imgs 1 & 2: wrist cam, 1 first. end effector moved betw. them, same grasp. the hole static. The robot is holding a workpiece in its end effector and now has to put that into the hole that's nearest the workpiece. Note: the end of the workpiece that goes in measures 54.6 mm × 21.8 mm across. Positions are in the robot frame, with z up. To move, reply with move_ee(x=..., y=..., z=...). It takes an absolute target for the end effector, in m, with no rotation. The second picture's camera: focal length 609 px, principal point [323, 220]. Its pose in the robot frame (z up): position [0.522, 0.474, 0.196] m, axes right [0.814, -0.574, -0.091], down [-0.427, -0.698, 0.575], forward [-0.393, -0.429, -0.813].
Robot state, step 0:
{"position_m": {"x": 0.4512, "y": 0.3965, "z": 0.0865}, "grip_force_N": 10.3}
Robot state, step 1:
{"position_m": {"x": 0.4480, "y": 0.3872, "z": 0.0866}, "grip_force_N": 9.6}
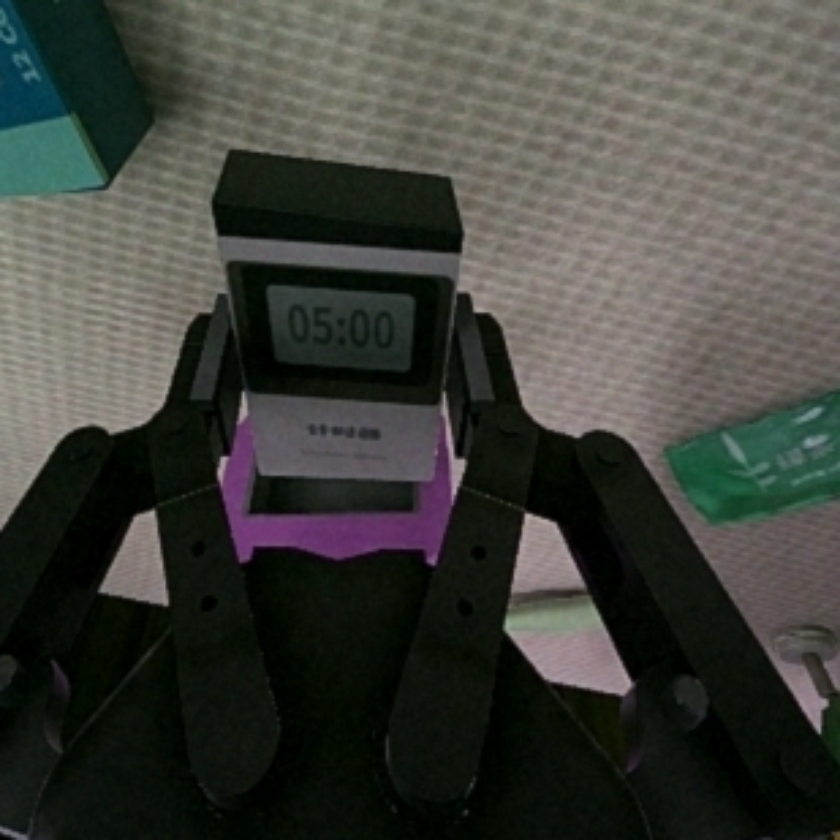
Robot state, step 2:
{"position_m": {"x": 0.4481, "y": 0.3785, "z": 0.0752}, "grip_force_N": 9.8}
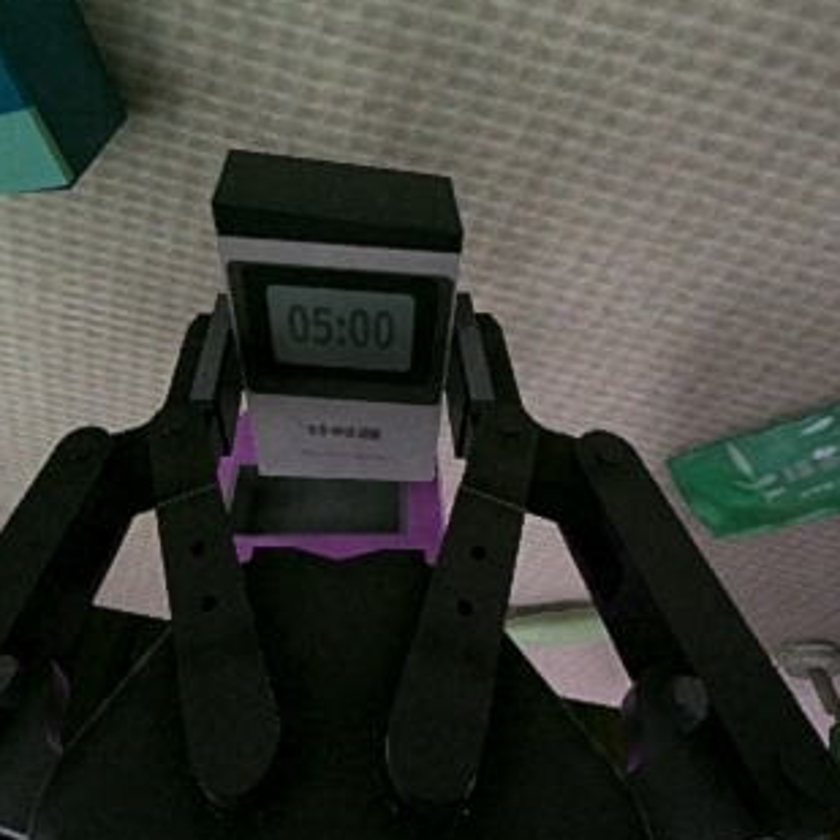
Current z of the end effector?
0.0752

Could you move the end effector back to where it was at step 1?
move_ee(x=0.4480, y=0.3872, z=0.0866)

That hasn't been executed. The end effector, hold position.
move_ee(x=0.4481, y=0.3785, z=0.0752)
